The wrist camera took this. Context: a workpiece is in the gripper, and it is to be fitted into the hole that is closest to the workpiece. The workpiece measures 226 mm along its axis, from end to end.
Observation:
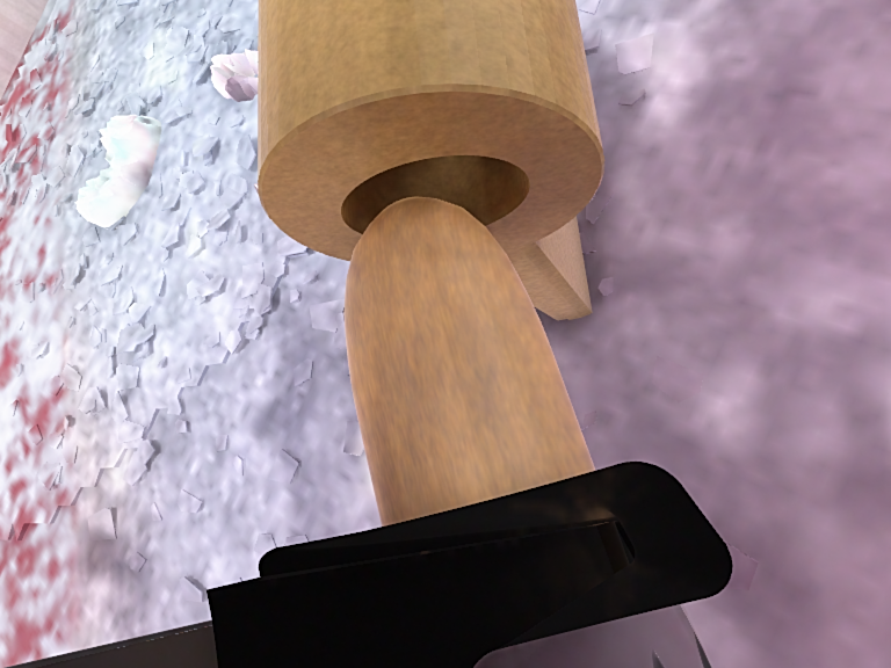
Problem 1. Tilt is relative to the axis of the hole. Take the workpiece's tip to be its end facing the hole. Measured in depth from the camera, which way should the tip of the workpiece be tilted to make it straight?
Toward the camera

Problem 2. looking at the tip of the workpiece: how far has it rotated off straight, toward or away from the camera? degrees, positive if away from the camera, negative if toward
+5°

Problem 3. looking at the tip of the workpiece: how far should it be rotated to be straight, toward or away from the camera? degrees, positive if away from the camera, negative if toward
-5°

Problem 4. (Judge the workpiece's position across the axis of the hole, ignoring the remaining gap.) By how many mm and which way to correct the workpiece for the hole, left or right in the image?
5 mm right

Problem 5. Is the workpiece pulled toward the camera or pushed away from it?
pulled

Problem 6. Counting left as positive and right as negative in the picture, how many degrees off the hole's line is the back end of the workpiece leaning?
-11°

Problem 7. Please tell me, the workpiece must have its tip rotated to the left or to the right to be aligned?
To the right.

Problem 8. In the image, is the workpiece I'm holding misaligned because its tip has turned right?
No
